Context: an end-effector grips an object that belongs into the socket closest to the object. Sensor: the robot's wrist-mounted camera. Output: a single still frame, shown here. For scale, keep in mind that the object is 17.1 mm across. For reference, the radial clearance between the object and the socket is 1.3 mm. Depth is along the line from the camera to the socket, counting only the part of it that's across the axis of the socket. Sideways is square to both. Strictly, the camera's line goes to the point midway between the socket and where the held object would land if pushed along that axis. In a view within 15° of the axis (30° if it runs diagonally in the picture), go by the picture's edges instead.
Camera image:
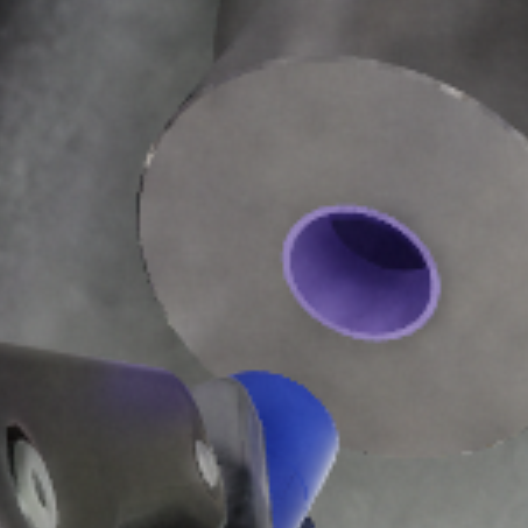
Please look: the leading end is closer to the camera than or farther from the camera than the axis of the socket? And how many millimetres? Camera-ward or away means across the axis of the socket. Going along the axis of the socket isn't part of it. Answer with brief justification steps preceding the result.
Leading end at (272, 426), socket at (360, 274)
Gap along the axis ≈ 26.3 mm
Pushed straight in, it lands at (338, 301)
Its miss has a component of 33.5 px farther from the camera
Scale that way ≈ 5.72 px/mm
Offset = 33.5 / 5.72 = 5.9 mm
Answer: 5.9 mm farther
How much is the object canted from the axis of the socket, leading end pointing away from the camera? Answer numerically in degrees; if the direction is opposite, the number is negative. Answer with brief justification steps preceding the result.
Leading end at (272, 426)
10 mm back along its center line: (242, 479)
If it were straight, that would be at (243, 481)
The difference has a component of 1.2 px closer to the camera
At about 5.83 px/mm, that's 1.2 / 5.83 = 0.2 mm
Its tail end leans asin(0.2 / 10) = 1° that way, so its leading end points farther from the camera
Answer: 1
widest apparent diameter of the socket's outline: 148 px
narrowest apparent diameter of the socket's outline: 113 px
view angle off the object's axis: 45°
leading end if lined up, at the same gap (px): (295, 399)
